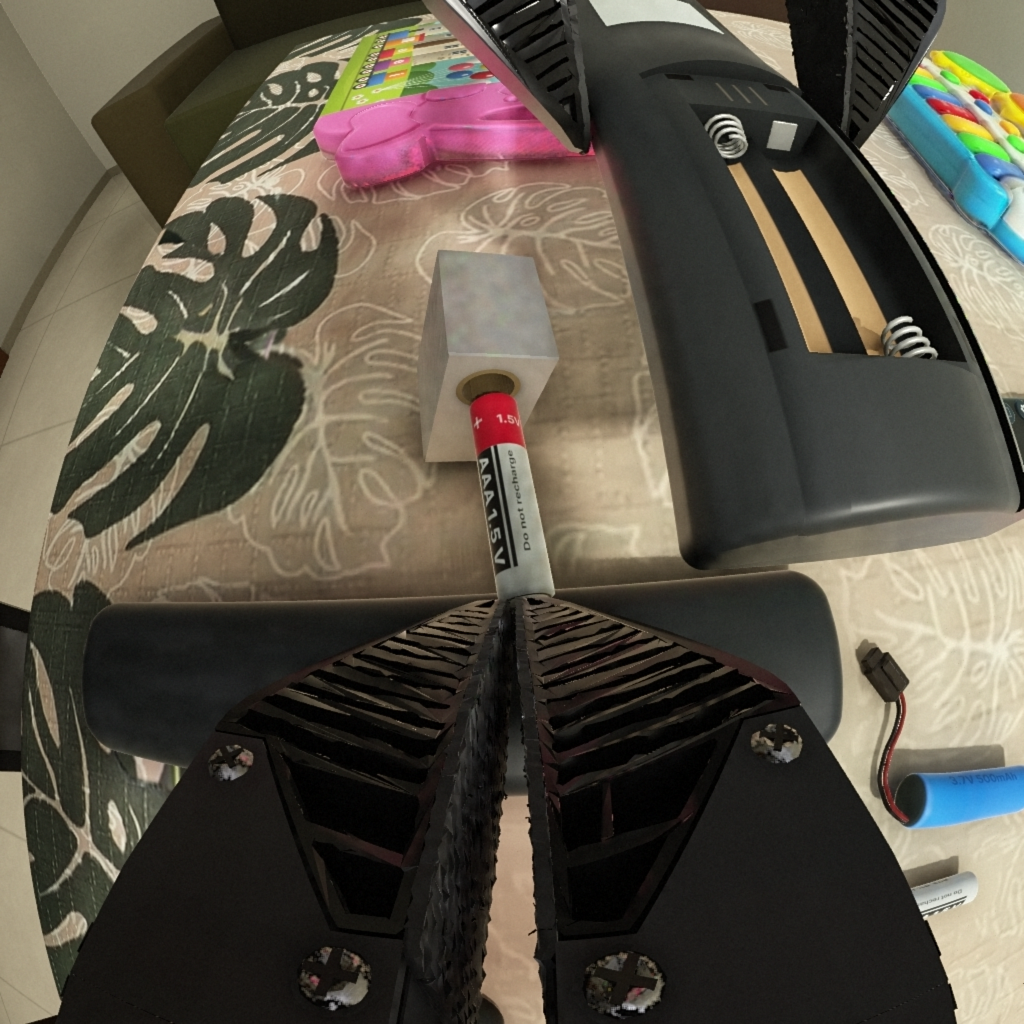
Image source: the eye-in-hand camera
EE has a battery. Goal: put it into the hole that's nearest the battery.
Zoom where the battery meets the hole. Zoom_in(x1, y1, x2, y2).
zoom_in(330, 290, 600, 560)
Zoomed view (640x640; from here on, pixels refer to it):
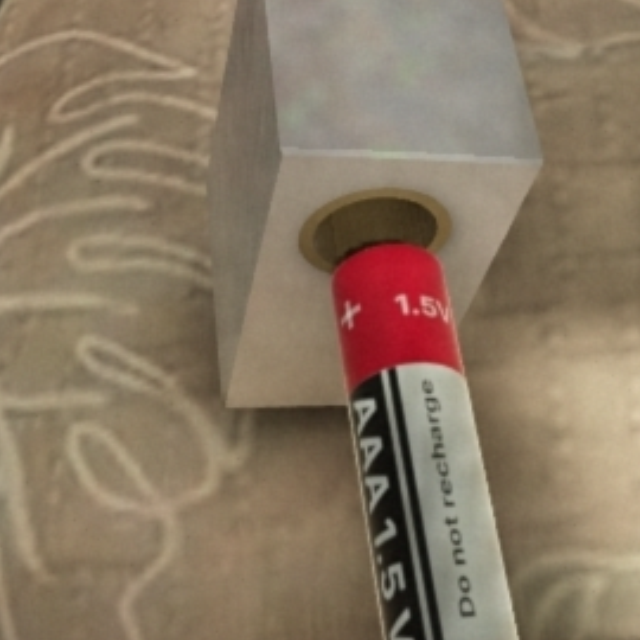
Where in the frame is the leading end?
(384, 265)
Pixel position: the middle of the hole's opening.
(375, 235)
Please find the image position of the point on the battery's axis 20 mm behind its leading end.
(418, 456)
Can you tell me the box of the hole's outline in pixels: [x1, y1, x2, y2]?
[312, 197, 437, 270]
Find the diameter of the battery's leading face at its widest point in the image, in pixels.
110 px
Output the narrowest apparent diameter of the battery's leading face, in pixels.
65 px
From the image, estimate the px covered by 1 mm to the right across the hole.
11.1
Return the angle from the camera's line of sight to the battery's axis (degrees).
53°
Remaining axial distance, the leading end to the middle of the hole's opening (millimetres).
1.8 mm
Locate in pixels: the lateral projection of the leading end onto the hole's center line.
(377, 251)
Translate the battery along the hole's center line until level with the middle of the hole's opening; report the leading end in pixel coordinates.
(381, 249)
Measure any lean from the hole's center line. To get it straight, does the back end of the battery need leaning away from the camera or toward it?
Away from the camera
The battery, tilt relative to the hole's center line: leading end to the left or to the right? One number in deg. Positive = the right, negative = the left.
-1
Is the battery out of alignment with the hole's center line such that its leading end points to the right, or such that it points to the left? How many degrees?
Left, 1°
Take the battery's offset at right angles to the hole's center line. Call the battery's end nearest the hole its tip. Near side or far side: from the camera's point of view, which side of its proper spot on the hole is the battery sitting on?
Far side
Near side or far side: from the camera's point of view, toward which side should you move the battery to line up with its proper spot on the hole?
Near side
